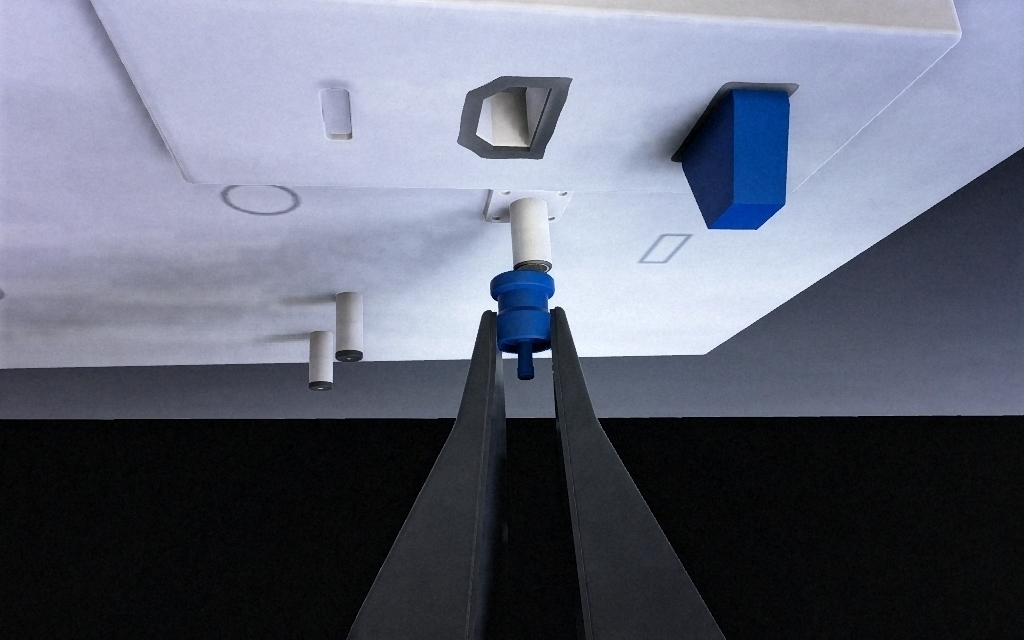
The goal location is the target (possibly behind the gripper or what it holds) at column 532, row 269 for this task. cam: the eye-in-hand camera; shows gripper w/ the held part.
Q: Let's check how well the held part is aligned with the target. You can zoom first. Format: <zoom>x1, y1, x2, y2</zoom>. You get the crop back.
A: <zoom>430, 240, 600, 410</zoom>
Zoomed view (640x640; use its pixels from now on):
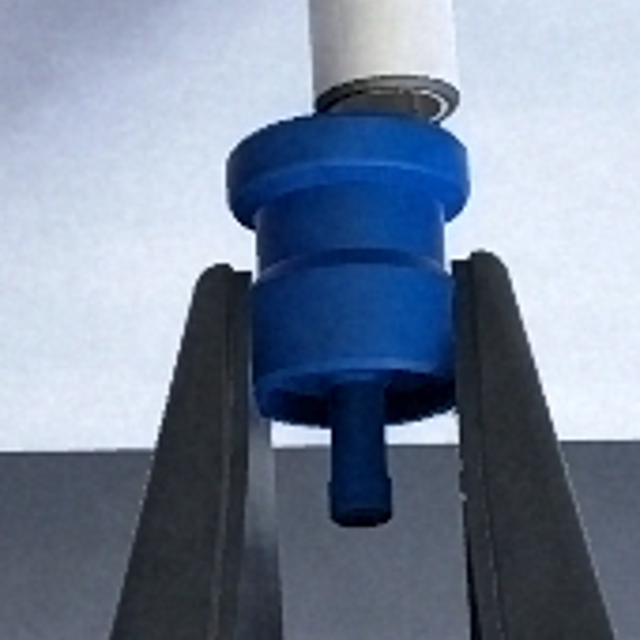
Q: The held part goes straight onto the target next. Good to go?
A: Not yet. Move the held part 0.25 cm to the right and 0.18 cm toward the viewer. Then slide it straight on.
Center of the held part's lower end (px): [346, 154]
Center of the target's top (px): [387, 111]
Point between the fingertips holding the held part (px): [369, 319]
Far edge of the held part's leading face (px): [350, 196]
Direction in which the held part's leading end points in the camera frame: [-0.03, -0.95, 0.32]
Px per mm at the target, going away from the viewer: 6.3
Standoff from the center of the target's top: 0.17 cm
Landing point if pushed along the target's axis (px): [344, 125]
